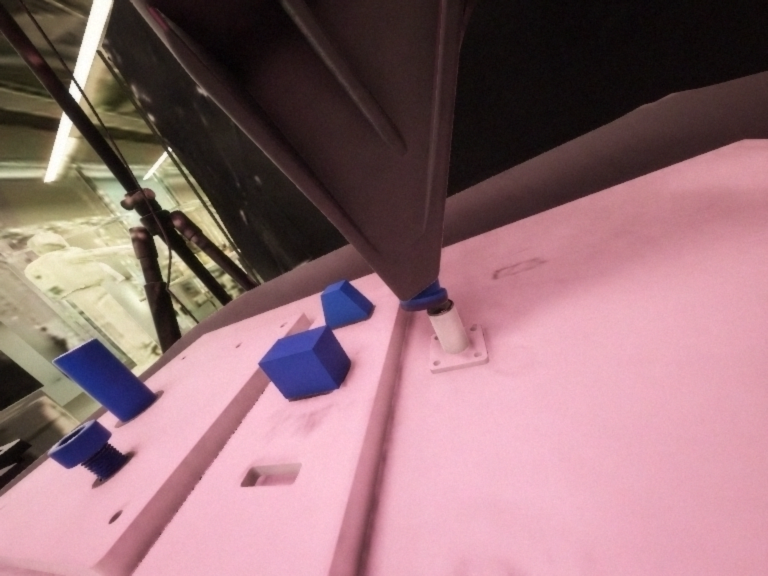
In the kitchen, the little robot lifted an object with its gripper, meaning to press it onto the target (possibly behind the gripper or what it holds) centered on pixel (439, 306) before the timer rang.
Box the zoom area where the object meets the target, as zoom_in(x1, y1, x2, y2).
zoom_in(390, 260, 490, 360)
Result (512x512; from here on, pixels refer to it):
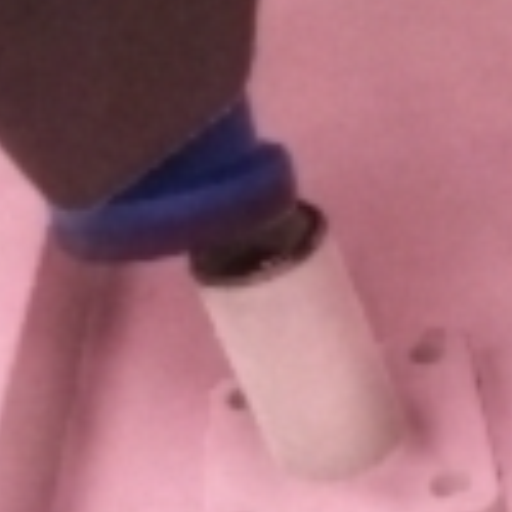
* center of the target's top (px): [253, 237]
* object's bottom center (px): [177, 226]
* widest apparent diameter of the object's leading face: 250 px
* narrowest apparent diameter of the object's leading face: 57 px
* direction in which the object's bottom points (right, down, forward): [0.23, 0.96, 0.14]
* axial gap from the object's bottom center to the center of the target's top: 2 mm
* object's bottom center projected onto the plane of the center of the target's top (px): [191, 256]
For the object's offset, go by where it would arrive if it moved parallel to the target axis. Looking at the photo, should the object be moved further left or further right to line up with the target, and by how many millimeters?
Further right, 4 mm
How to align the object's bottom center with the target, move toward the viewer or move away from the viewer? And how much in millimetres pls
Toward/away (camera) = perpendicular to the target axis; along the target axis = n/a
1 mm toward
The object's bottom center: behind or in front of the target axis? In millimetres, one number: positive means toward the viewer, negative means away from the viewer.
-1
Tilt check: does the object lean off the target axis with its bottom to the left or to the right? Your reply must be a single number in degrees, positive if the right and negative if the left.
-10.9
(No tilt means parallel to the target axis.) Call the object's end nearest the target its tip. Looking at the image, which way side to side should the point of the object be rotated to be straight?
Right
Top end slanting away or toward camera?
away
